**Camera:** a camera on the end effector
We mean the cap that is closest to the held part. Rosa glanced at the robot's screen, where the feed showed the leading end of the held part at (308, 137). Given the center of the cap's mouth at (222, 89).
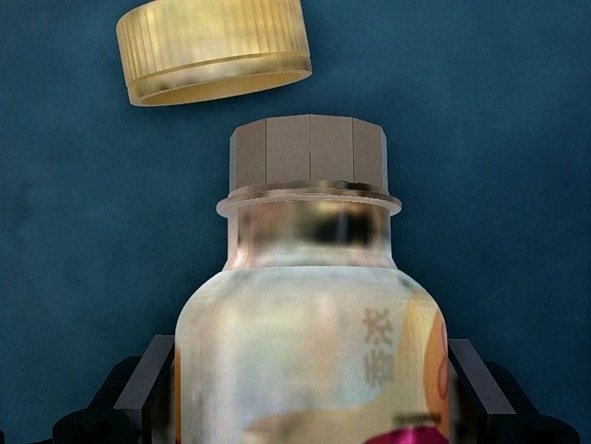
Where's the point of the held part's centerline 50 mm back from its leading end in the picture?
(310, 371)
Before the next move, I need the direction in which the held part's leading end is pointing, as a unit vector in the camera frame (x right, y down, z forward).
[-0.01, -0.99, 0.15]
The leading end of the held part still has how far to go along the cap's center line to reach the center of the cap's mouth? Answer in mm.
13 mm
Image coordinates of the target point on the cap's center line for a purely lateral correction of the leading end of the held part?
(233, 151)
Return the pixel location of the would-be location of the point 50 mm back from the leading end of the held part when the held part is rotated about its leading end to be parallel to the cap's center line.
(345, 356)
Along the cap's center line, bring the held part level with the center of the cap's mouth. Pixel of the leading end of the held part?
(297, 76)
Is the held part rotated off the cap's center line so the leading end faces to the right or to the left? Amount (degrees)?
right, 10°
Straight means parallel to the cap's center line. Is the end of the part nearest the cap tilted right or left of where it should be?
right
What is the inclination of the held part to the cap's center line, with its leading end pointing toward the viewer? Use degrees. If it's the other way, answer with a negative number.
-15
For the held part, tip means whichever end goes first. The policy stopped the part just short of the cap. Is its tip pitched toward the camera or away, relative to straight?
Its tip is pitched away from the camera.
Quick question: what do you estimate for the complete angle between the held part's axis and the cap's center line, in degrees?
17°
